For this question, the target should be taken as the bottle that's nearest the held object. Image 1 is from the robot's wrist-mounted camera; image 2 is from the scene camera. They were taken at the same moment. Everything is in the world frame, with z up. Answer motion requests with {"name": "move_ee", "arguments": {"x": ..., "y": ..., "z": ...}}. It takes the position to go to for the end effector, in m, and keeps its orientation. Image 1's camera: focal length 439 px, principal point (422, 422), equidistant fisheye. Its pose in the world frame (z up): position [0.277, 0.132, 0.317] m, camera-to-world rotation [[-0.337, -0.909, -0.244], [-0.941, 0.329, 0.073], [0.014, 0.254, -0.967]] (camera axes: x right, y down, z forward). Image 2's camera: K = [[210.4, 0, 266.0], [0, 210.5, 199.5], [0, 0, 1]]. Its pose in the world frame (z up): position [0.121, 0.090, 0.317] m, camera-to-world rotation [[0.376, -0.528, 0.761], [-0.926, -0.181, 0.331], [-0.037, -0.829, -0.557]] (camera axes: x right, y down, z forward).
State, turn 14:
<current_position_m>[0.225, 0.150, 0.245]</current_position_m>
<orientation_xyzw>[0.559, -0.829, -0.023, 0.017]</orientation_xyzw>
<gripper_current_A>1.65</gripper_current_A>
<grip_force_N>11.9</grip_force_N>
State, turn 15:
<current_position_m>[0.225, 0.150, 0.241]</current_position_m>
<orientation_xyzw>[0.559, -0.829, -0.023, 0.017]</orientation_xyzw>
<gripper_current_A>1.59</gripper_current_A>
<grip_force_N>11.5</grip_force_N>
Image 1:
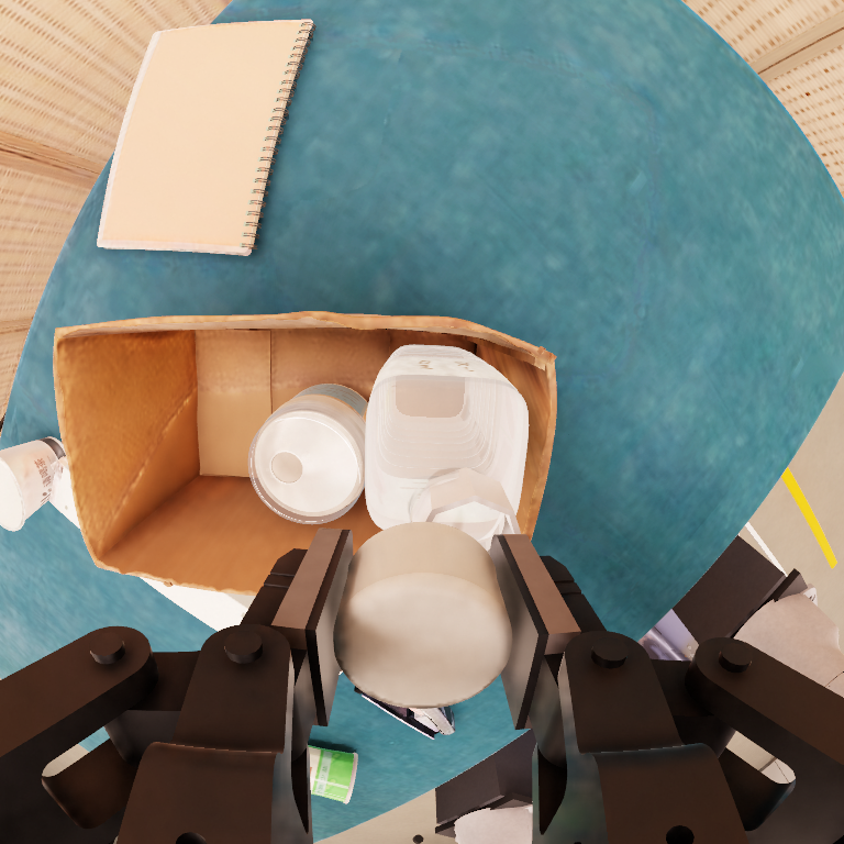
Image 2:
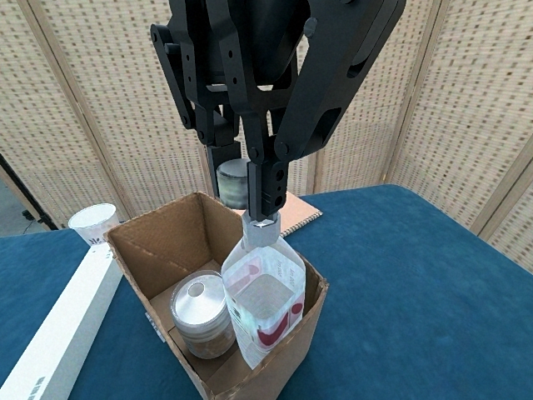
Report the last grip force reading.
11.5 N

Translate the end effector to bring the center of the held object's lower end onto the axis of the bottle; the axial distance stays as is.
{"name": "move_ee", "arguments": {"x": 0.224, "y": 0.138, "z": 0.241}}
